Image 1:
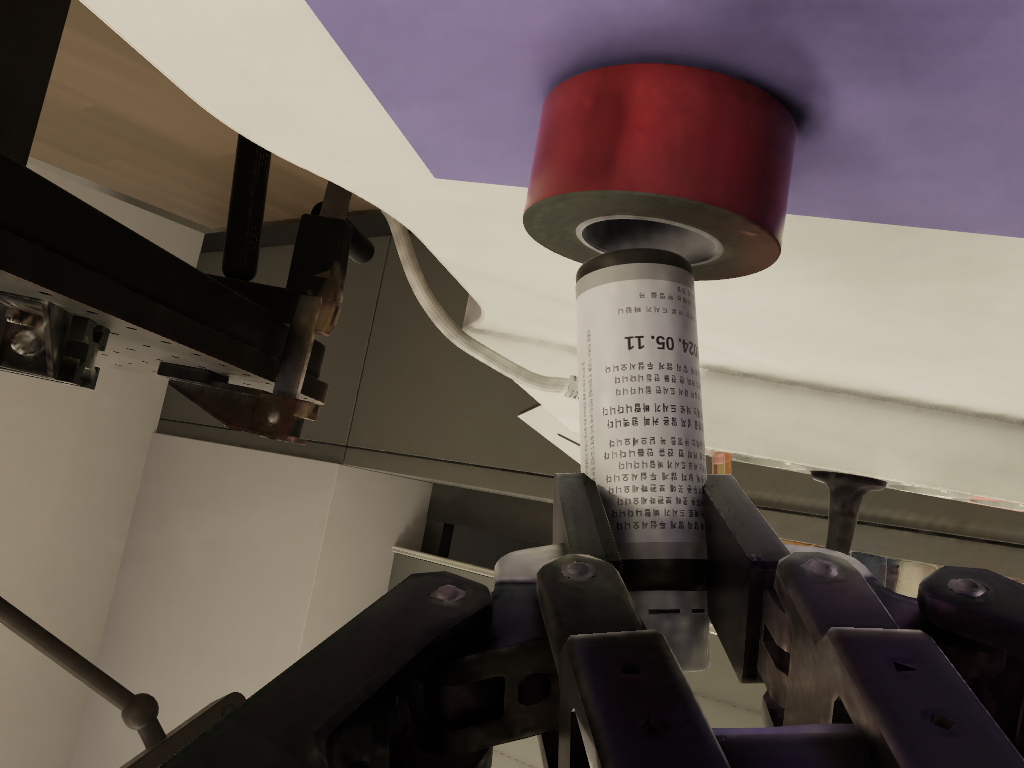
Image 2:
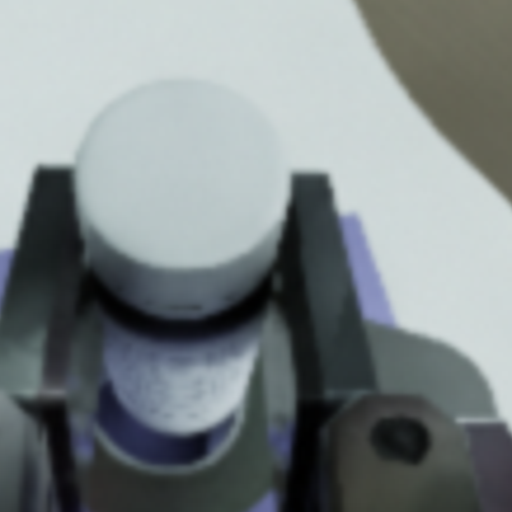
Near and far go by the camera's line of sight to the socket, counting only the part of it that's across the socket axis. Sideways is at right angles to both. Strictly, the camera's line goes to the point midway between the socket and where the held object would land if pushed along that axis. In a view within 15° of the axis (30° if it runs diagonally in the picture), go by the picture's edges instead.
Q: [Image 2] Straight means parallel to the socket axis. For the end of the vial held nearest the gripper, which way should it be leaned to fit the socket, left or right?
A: right
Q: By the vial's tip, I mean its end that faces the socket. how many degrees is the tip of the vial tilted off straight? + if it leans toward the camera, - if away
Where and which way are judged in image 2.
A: -11°
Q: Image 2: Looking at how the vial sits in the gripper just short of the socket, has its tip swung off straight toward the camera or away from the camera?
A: Its tip has swung 11° away from the camera.
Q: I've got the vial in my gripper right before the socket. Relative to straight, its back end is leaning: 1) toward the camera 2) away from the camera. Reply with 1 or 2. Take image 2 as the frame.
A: 1
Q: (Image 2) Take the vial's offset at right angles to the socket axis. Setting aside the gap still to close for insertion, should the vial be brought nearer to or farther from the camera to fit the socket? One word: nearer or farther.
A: nearer
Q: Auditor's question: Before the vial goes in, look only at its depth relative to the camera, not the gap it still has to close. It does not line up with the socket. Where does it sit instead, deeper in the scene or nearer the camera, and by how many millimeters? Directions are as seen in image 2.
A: Deeper in the scene, 3.3 mm
